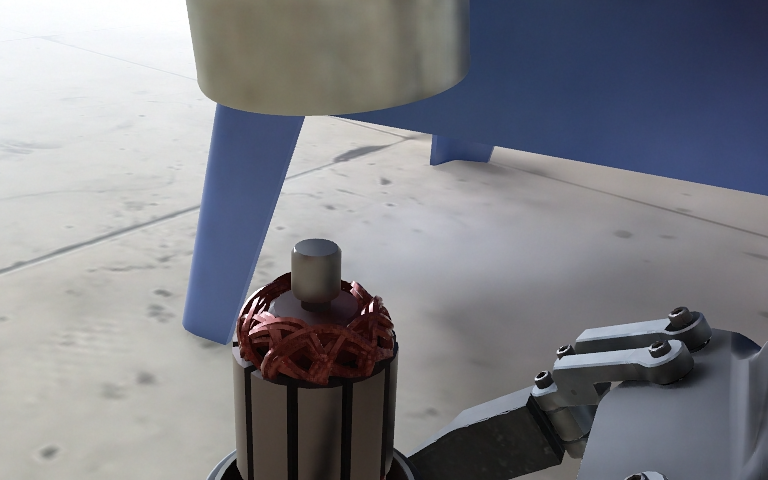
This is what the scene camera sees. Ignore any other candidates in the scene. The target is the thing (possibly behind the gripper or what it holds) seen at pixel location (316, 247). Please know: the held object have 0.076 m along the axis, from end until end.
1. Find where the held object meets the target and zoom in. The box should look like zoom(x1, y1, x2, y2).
zoom(140, 0, 610, 470)
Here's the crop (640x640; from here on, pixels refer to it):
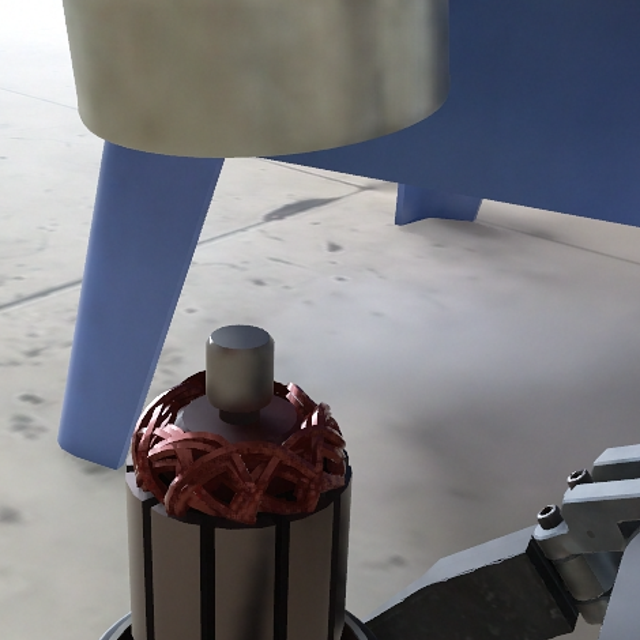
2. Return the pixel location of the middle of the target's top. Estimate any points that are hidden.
[240, 336]
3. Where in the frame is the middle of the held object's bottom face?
[265, 95]
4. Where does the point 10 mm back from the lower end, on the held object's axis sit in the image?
[260, 32]
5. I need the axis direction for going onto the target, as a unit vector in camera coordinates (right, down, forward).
[-0.04, 0.91, 0.40]
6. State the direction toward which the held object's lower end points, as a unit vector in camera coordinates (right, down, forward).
[0.05, 0.88, 0.47]
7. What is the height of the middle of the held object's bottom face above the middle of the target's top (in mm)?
39
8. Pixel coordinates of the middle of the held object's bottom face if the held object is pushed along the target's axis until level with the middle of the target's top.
[262, 319]
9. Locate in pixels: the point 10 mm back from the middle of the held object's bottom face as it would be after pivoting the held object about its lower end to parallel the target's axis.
[266, 31]
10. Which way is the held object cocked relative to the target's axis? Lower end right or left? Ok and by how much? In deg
5.5° right
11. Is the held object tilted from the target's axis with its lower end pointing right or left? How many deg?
5.5° right
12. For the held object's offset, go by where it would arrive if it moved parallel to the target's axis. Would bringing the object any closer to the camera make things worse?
No
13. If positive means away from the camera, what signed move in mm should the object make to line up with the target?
-7 mm
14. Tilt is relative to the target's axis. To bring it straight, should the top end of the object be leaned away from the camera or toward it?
Lean it 4.2 degrees away from the camera.
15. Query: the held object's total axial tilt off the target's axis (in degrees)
7.0
